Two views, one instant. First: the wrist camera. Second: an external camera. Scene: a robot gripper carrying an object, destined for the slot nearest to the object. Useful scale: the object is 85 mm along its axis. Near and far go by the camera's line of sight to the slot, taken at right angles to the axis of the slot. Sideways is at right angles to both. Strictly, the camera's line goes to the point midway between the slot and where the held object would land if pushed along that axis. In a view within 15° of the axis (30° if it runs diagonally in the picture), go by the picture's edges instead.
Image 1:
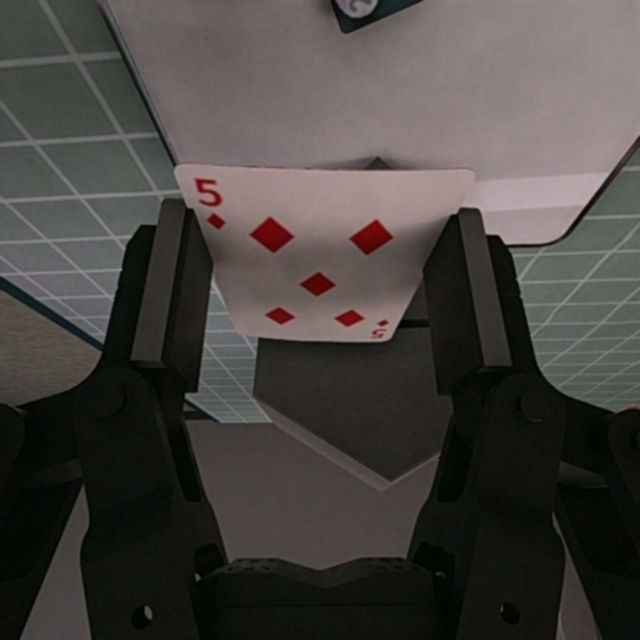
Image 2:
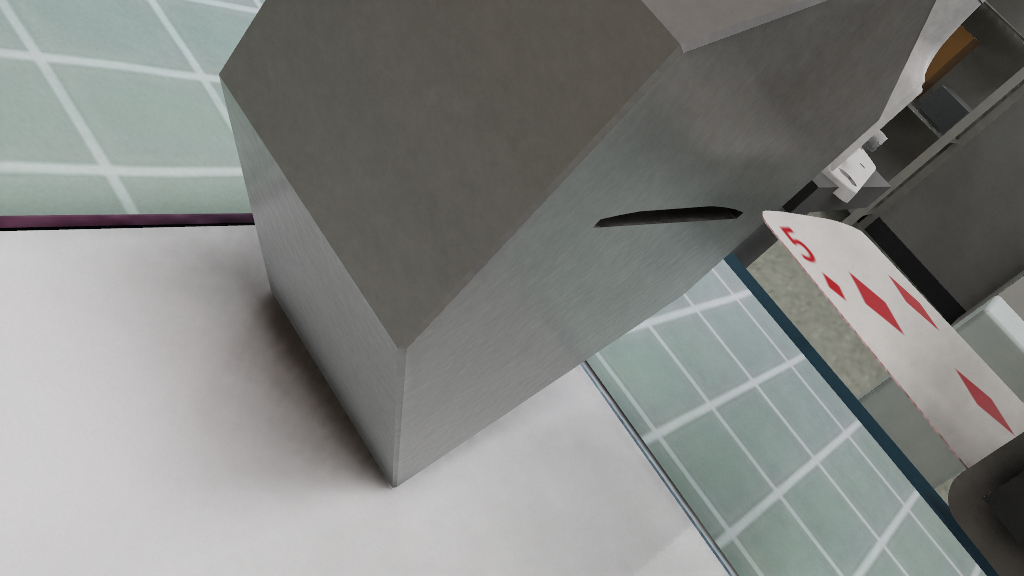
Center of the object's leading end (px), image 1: [313, 339]
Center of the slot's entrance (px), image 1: [384, 324]
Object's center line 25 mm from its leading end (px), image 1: [315, 310]
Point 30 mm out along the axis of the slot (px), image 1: [391, 286]
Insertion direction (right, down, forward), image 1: [0.07, 0.43, 0.90]
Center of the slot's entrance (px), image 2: [683, 214]
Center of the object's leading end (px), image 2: [818, 220]
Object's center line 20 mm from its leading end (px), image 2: [889, 301]
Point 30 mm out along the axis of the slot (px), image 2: [795, 351]
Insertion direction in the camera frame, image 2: [-0.56, -0.77, 0.31]
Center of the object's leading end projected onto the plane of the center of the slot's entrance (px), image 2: [779, 176]
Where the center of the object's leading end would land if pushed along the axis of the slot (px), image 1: [315, 350]
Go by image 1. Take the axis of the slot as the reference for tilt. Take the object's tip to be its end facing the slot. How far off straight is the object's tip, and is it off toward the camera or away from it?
2°, away from the camera
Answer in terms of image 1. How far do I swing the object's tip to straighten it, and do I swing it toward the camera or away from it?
2°, toward the camera
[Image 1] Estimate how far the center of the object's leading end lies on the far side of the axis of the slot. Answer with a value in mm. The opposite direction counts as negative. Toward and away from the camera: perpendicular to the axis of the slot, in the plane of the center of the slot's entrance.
-10.7
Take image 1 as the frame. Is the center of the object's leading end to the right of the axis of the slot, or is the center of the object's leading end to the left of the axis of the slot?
Left
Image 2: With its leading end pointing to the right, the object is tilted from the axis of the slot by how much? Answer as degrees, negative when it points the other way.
0
